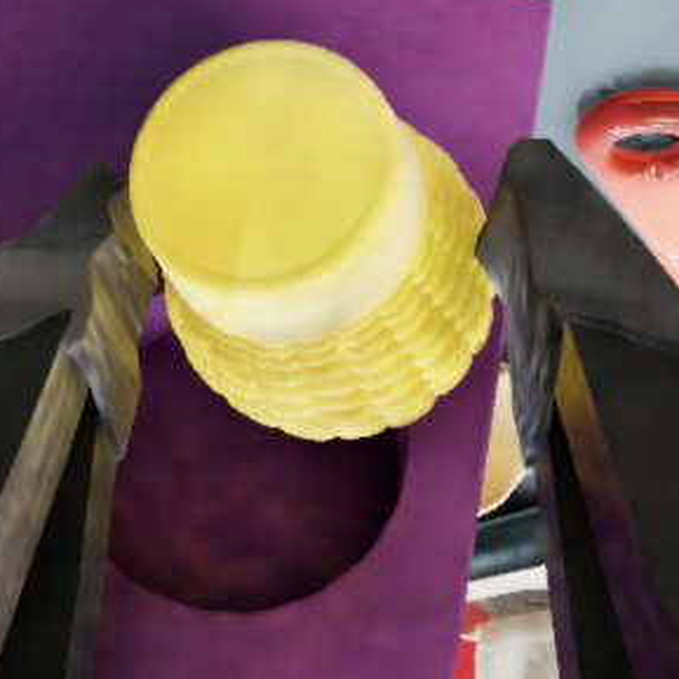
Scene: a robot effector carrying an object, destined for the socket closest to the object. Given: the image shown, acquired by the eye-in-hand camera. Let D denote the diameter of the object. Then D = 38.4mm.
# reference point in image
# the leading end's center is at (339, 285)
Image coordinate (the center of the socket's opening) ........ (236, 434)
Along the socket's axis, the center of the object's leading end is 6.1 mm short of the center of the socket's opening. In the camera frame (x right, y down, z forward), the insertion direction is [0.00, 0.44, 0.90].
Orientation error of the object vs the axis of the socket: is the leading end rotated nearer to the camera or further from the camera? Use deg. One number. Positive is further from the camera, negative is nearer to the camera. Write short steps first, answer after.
Leading end at (339, 285)
30 mm back along its center line: (283, 197)
If it were straight, that would be at (351, 167)
The difference has a component of 25.9 px nearer to the camera
At about 8.84 px/mm, that's 25.9 / 8.84 = 2.9 mm
Its tail end leans asin(2.9 / 30) = 6° that way, so its leading end points further from the camera
=> 6
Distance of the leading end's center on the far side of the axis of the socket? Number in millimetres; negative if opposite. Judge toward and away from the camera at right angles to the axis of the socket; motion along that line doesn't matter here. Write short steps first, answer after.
Leading end at (339, 285), socket at (236, 434)
Gap along the axis ≈ 6.1 mm
Pushed straight in, it lands at (337, 304)
Its miss has a component of 130.1 px further from the camera
Scale that way ≈ 7.73 px/mm
Offset = 130.1 / 7.73 = 16.8 mm
=> 16.8
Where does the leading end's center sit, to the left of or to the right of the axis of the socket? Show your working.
Leading end at (339, 285), socket at (236, 434)
Gap along the axis ≈ 6.1 mm
Pushed straight in, it lands at (337, 304)
Its miss has a component of 100.2 px to the right
Scale that way ≈ 8.15 px/mm
Offset = 100.2 / 8.15 = 12.3 mm
=> right
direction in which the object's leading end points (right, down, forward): [0.23, 0.34, 0.91]
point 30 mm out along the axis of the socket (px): (226, 345)
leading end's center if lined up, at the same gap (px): (234, 419)
